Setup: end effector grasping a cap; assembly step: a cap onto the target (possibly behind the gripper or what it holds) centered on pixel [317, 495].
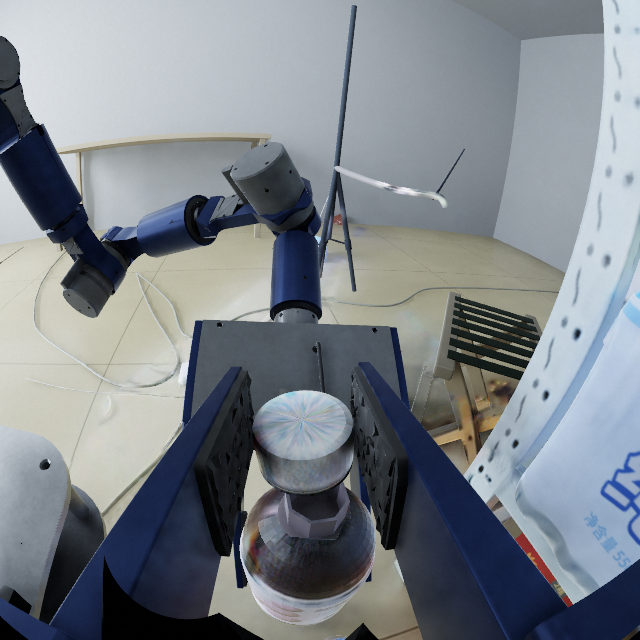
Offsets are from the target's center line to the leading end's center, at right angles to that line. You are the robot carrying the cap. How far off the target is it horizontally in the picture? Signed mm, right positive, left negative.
-6 mm
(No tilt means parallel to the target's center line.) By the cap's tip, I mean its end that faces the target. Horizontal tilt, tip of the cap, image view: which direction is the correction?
Left
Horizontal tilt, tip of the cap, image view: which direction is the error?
Right
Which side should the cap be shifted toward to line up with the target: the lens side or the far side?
the far side
